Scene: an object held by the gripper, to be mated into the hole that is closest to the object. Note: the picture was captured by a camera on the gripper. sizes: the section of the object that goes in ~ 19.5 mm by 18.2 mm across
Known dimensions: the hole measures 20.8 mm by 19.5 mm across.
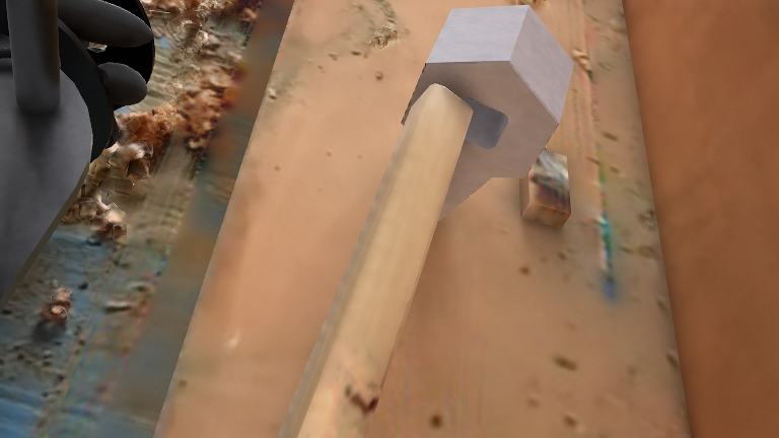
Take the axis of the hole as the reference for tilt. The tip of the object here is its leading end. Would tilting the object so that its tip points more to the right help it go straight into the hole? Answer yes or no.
yes
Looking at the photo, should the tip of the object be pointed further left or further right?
It should be pointed further right.
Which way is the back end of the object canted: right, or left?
It's canted right.
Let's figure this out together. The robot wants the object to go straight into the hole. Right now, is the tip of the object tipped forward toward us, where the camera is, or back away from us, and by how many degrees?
Back away from us, 4.4 degrees.
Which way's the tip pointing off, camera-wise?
Away from the camera.
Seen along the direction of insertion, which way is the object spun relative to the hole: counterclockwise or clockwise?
It's spun clockwise.
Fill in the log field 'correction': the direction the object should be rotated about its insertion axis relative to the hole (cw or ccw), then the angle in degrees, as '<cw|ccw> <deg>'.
ccw 15.8
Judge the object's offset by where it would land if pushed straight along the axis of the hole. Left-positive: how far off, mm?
14 mm
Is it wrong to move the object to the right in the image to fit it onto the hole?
No
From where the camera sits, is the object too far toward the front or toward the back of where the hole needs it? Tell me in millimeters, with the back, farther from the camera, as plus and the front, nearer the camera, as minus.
-6 mm
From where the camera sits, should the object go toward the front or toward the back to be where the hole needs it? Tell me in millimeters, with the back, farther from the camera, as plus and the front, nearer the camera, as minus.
+6 mm
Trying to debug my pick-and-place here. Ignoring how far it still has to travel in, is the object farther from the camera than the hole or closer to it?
Closer
